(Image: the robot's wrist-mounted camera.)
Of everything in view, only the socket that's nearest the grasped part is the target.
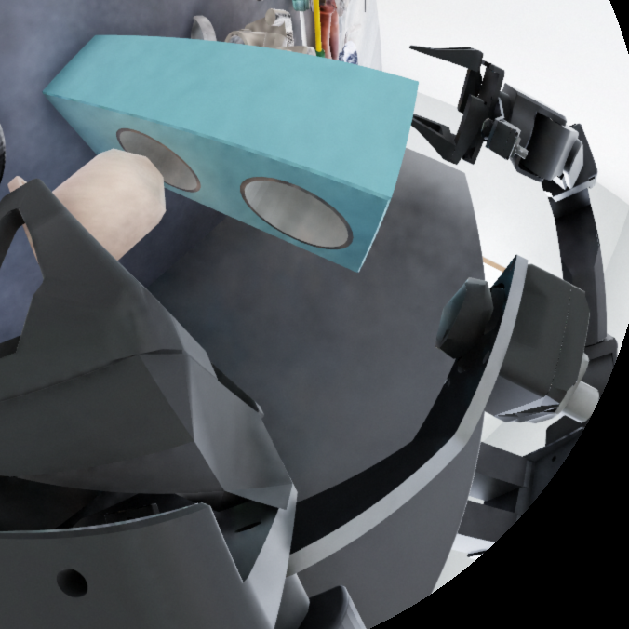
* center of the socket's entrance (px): (157, 162)
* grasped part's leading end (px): (154, 167)
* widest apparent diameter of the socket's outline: 93 px
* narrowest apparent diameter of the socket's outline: 28 px
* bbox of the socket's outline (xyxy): [119, 131, 196, 189]
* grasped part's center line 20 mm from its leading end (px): (108, 205)
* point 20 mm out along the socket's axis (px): (125, 207)
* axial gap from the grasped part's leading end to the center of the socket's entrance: 0.0042 m
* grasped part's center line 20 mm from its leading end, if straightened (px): (119, 215)
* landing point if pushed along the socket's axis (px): (161, 157)
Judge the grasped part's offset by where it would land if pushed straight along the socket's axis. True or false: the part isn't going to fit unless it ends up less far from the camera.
False
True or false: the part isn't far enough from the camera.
True
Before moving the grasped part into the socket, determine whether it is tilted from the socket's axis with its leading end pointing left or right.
right
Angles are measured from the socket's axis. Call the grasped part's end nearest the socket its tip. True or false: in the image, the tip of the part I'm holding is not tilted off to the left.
True
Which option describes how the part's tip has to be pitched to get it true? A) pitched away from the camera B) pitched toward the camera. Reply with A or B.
A
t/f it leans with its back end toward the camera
false
